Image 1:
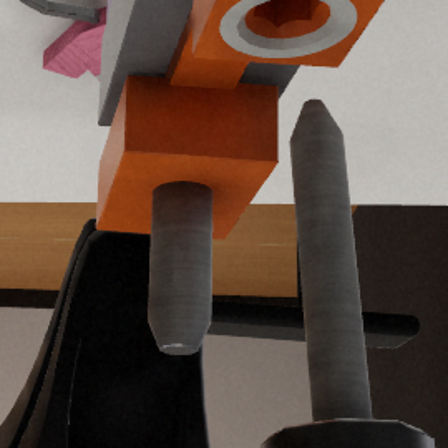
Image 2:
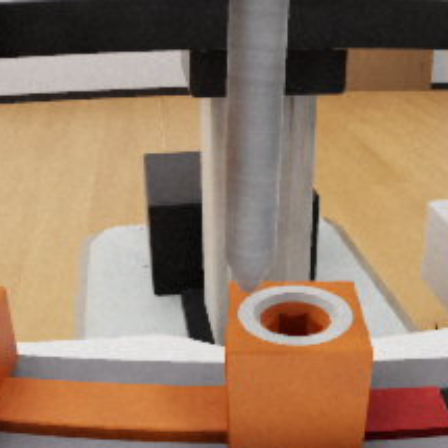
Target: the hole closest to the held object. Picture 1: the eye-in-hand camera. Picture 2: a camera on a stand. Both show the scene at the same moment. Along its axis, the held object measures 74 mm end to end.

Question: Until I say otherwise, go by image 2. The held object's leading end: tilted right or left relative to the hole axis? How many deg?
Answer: Left, 1 degree
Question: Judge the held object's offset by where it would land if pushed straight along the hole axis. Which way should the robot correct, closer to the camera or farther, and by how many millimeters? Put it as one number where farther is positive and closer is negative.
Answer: +5 mm
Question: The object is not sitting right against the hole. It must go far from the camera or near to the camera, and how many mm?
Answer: Far from the camera, by 5 mm.
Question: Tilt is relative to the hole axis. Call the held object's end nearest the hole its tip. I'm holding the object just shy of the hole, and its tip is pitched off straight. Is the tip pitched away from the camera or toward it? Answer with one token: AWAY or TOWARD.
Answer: AWAY
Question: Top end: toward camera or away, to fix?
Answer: away
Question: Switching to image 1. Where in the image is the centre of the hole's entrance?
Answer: (287, 24)
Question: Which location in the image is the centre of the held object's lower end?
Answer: (312, 101)
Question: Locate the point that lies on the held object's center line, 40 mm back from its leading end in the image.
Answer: (343, 433)
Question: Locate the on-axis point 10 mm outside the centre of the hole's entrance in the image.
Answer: (287, 101)
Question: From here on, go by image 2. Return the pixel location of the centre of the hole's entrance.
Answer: (295, 313)
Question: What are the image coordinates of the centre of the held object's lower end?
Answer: (248, 289)
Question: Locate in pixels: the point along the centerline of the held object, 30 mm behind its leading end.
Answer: (257, 41)
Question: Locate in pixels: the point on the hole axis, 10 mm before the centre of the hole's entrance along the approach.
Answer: (298, 245)
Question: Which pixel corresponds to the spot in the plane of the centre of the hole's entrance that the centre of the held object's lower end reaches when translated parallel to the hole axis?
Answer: (248, 333)
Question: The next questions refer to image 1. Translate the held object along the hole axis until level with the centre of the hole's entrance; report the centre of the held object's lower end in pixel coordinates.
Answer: (312, 54)
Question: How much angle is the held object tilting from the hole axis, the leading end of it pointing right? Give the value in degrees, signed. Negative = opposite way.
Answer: -4
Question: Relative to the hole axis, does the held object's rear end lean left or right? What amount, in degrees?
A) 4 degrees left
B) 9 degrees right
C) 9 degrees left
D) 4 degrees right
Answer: D
